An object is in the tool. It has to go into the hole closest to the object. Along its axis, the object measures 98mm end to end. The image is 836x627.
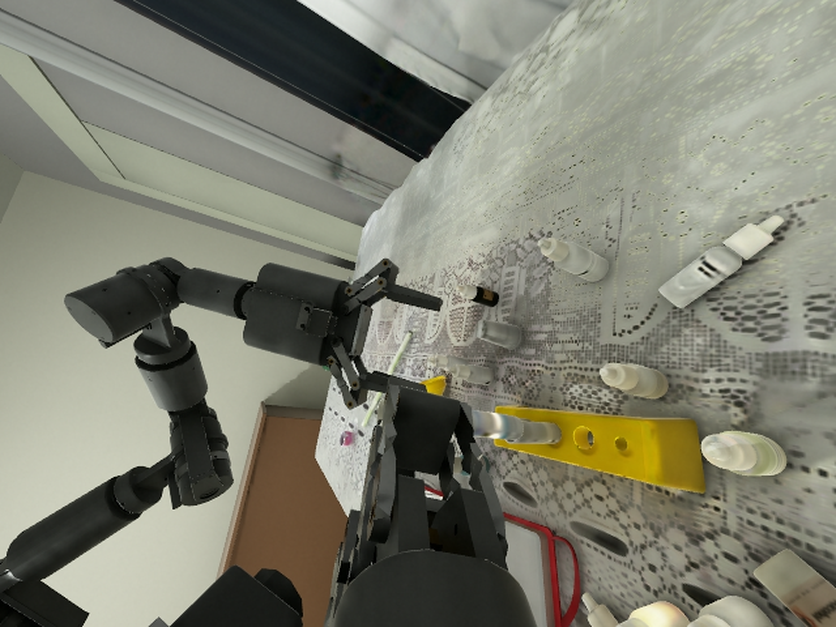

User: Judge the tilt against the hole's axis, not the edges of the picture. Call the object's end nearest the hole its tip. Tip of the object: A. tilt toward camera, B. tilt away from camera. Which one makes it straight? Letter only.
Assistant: B
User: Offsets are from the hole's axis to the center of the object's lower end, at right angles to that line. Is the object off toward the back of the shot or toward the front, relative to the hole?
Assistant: Toward the back
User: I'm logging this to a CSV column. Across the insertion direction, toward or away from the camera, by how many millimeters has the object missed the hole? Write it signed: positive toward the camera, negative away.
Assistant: -3
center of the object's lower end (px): (518, 428)
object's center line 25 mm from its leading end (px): (487, 424)
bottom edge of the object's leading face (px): (518, 438)
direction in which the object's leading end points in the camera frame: [0.93, 0.21, 0.31]
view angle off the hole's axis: 33°
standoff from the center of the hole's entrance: 66 mm
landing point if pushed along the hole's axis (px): (579, 433)
